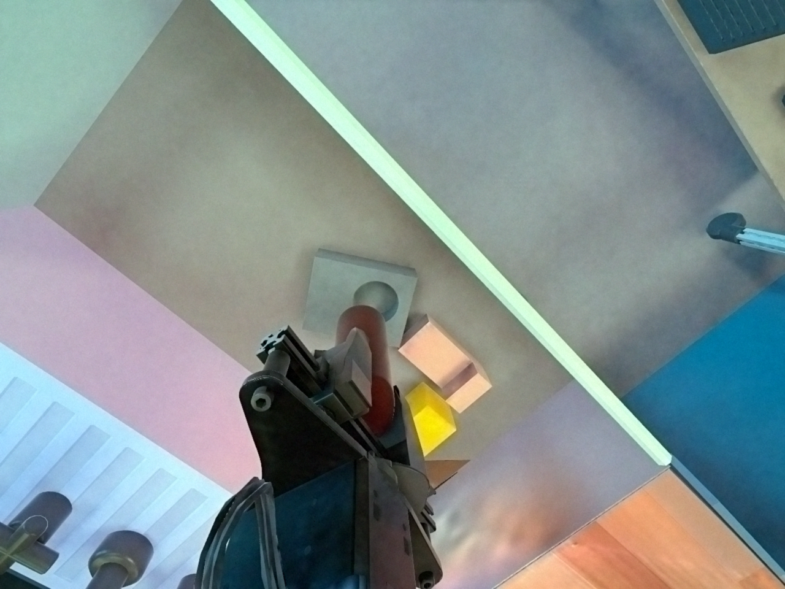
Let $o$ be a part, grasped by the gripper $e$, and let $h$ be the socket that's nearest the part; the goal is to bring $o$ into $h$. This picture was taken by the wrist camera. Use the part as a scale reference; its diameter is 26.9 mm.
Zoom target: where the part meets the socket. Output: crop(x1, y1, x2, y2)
crop(270, 260, 420, 410)
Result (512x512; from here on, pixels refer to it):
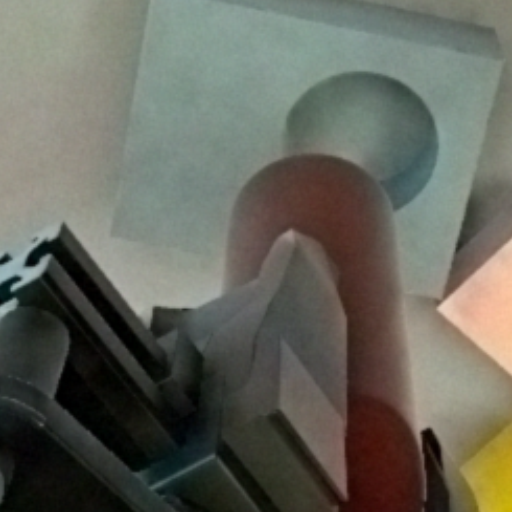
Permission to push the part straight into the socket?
No. Tilt the part's tail end 4° nearer to the camera, pivoting on its leading end. Shift the part 8 mm to the right and 4 mm nearer to the camera. Then push it straight in.
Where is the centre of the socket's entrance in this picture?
(359, 146)
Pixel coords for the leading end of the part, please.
(312, 226)
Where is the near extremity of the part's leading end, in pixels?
(314, 151)
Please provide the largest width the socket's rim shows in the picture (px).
158 px
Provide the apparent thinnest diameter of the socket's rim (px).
147 px
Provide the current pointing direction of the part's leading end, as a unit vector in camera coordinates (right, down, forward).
[-0.07, -0.40, 0.92]
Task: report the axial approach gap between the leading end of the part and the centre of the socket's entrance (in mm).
26 mm
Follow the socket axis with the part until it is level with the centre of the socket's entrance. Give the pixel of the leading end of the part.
(316, 166)
